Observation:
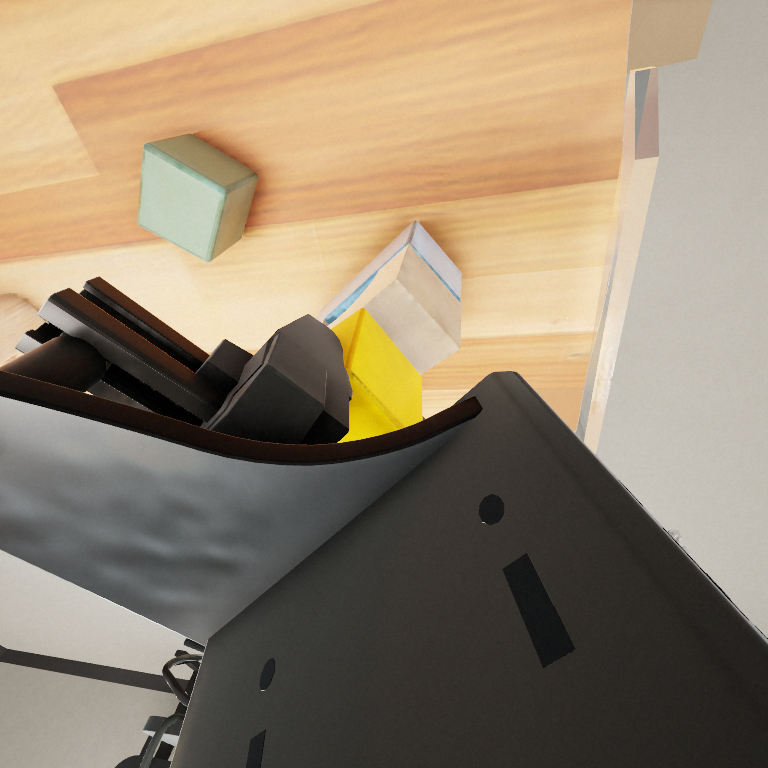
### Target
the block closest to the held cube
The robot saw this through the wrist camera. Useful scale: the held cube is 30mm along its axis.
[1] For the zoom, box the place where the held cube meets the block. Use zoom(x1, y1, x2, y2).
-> zoom(200, 140, 600, 540)
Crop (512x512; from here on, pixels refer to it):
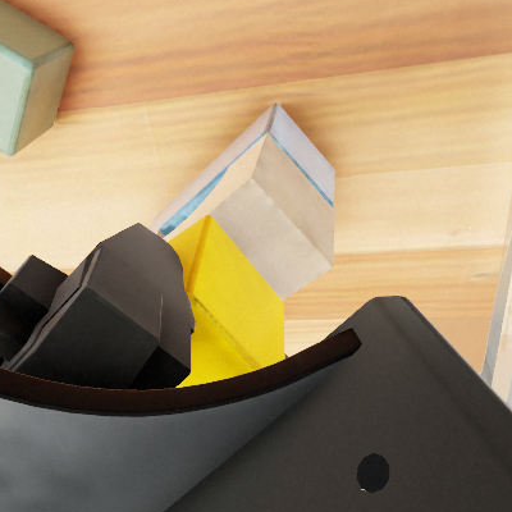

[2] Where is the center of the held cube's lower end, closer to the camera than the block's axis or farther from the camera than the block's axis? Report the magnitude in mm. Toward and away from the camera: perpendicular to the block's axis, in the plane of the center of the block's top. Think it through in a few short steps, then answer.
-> Leading end at (200, 289), block at (204, 290)
Gap along the axis ≈ 12.1 mm
Pushed straight on, it lands at (211, 261)
Its miss has a component of 29.9 px closer to the camera
Scale that way ≈ 3.17 px/mm
Offset = 29.9 / 3.17 = 9.4 mm
Final answer: 9.4 mm closer

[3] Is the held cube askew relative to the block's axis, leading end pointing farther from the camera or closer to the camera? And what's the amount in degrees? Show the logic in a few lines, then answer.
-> Leading end at (200, 289)
10 mm back along its center line: (194, 316)
If it were straight, that would be at (190, 316)
The difference has a component of 2.0 px closer to the camera
At about 3.51 px/mm, that's 2.0 / 3.51 = 0.6 mm
Its back end leans asin(0.6 / 10) = 3° that way, so its leading end points farther from the camera
Final answer: 3° farther

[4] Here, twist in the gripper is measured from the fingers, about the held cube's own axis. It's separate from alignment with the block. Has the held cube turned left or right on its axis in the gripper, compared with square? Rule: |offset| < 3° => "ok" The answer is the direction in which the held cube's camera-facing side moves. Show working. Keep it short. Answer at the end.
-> Across its leading end, its midline runs from (159, 245) to (237, 329)
Square in the fingers, that would run from (153, 250) to (243, 325)
So it's rolled about 8° right
Final answer: right

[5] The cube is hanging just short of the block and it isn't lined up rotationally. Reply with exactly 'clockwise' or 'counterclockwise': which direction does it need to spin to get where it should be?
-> counterclockwise

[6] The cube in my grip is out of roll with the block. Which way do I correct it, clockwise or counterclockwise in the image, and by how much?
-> Counterclockwise, by 7°.

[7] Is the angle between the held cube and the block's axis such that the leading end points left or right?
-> left

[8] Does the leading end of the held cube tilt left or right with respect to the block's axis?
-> left

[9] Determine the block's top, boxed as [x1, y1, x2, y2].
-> [94, 177, 334, 372]

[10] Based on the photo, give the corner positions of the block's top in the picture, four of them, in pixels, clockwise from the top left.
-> (94, 310), (251, 177), (334, 267), (171, 372)

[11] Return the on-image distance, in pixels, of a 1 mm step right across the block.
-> 3.9
